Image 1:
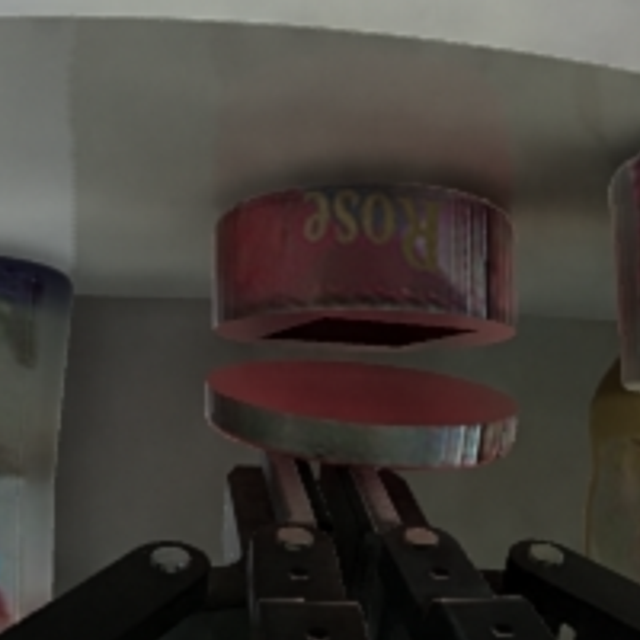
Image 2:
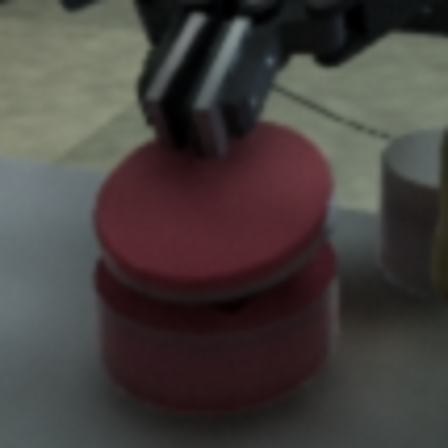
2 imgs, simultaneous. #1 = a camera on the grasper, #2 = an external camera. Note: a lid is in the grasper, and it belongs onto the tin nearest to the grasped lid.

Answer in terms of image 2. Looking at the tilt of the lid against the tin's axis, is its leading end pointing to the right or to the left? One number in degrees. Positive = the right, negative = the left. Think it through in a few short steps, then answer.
Leading end at (218, 212)
10 mm back along its center line: (213, 185)
If it were straight, that would be at (217, 179)
The difference has a component of 4.6 px to the left
At about 3.72 px/mm, that's 4.6 / 3.72 = 1.2 mm
Its back end leans asin(1.2 / 10) = 7° that way, so its leading end points to the right
Answer: 7
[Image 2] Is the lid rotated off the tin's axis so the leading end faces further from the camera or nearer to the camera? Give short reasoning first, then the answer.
If it were straight, the lid would be seen about 62° from end-on
It's seen about 48° from end-on
Its back end leans 62 - 48 = 14° nearer to the camera, so its leading end points further from the camera
Answer: Further
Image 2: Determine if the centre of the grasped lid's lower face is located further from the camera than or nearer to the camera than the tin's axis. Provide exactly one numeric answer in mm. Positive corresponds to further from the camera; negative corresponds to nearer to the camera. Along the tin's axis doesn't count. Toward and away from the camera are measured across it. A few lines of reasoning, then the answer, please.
Image 2: leading end at (218, 212), tin at (217, 262)
Image 1: leading end at (363, 388), tin at (365, 334)
Let g be the gap along the axis, d the offset away from image 2's camera, and s the offset to the right in image 2
s ≈ 0.6 mm
In image 2 it looks 13.7 mm out along the axis: 0.86 g + 0.52 d = 13.7
In image 1 it looks 11.1 mm out along the axis: 0.99 g - 0.13 d - 0.02 s = 11.1
Solving: g = 12.1 mm, d = 6.4 mm
Answer: 6.4
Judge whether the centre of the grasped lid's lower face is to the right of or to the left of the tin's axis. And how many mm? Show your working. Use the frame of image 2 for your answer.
Leading end at (218, 212), tin at (217, 262)
Gap along the axis ≈ 12.1 mm
Pushed straight on, it lands at (219, 250)
Its miss has a component of 2.3 px to the right
Scale that way ≈ 3.65 px/mm
Offset = 2.3 / 3.65 = 0.6 mm
Answer: 0.6 mm right
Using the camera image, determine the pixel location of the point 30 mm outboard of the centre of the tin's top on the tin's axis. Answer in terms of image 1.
(363, 473)
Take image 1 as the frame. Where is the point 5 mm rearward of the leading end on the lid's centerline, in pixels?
(360, 411)
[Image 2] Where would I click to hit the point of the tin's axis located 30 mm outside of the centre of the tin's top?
(215, 163)
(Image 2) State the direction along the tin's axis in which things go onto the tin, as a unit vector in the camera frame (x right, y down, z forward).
[-0.03, 0.95, 0.32]
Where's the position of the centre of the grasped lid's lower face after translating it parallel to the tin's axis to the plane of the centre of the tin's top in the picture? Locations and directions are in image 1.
(363, 330)
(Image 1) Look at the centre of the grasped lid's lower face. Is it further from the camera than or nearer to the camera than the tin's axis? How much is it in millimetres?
6.5 mm nearer
